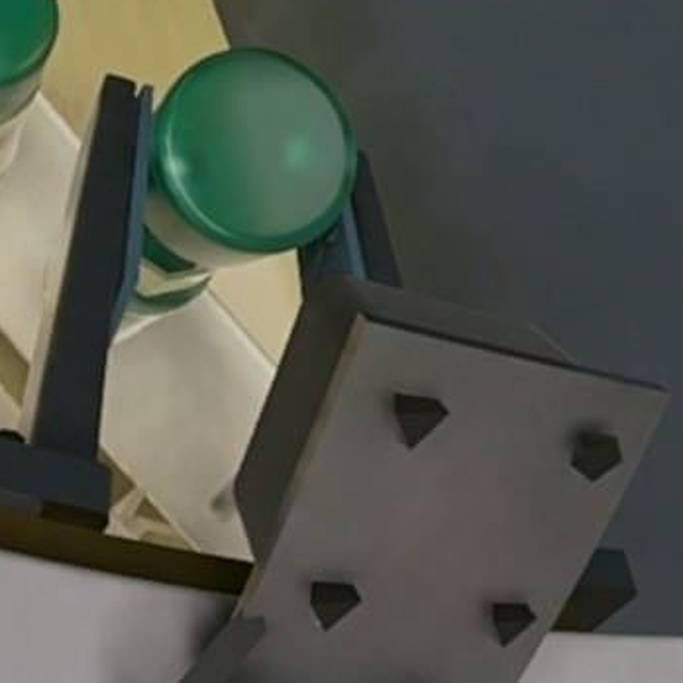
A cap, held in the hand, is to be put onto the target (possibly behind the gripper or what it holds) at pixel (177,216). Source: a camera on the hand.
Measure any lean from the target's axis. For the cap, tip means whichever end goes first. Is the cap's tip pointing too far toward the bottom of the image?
No

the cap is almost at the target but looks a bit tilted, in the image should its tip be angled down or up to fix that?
its tip should be angled down.

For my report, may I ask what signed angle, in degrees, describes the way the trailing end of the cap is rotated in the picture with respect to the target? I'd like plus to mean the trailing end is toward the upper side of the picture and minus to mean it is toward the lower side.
-4°
